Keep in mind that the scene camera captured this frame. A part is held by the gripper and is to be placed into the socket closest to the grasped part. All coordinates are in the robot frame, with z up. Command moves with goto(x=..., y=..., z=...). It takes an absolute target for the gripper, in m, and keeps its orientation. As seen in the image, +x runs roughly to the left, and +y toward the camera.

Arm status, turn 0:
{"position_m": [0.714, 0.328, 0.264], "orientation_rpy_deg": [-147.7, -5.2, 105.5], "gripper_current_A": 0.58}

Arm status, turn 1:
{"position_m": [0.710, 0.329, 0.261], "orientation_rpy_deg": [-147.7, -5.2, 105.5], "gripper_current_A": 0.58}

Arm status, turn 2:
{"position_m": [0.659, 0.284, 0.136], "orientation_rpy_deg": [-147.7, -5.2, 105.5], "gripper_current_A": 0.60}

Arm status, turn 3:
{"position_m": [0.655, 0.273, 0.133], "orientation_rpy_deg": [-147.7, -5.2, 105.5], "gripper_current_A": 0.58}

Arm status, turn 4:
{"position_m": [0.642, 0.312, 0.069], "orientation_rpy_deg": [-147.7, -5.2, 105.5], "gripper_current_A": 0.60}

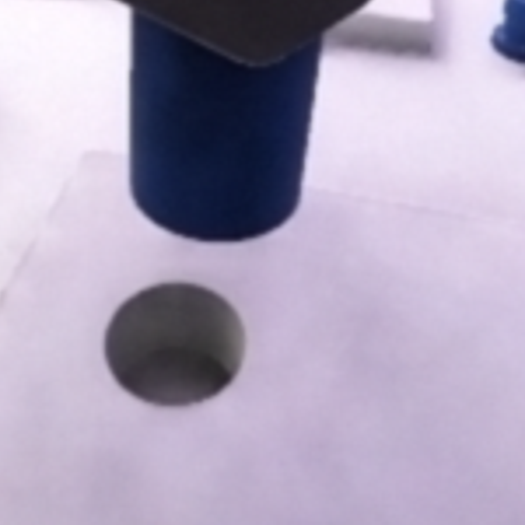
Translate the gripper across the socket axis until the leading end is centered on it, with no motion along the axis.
goto(x=0.646, y=0.310, z=0.069)
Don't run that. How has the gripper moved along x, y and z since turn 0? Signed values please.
[-0.072, -0.016, -0.195]
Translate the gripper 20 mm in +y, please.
goto(x=0.642, y=0.332, z=0.069)
